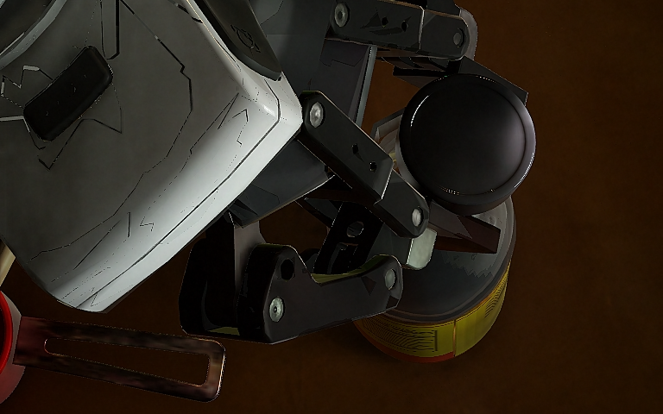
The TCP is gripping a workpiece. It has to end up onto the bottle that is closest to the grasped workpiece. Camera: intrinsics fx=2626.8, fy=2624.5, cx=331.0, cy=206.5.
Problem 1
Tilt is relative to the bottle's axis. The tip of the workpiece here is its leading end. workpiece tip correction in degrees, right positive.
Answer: 7
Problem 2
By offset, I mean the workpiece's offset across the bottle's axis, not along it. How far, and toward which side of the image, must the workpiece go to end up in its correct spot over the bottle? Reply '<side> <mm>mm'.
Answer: left 12mm
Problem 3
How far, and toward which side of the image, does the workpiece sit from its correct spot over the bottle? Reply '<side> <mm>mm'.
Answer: right 12mm
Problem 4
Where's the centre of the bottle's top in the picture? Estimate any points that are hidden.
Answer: (416, 158)
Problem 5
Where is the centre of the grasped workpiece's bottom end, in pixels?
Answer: (460, 151)
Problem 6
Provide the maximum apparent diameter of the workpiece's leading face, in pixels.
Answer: 133 px
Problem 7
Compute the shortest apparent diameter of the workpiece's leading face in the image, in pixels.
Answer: 126 px
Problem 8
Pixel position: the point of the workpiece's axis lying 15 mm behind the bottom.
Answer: (467, 140)
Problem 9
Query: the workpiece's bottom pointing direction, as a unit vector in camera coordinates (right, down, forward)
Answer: [-0.07, 0.17, 0.98]
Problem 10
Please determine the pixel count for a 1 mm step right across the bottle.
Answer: 3.7
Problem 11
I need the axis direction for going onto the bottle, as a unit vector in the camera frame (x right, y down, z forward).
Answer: [0.05, 0.20, 0.98]
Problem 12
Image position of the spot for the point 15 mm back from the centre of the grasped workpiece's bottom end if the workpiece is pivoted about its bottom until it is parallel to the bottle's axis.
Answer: (460, 139)
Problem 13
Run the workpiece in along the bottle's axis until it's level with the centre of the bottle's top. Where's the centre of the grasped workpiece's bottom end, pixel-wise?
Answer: (460, 156)
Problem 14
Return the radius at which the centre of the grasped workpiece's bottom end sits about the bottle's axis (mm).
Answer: 12 mm
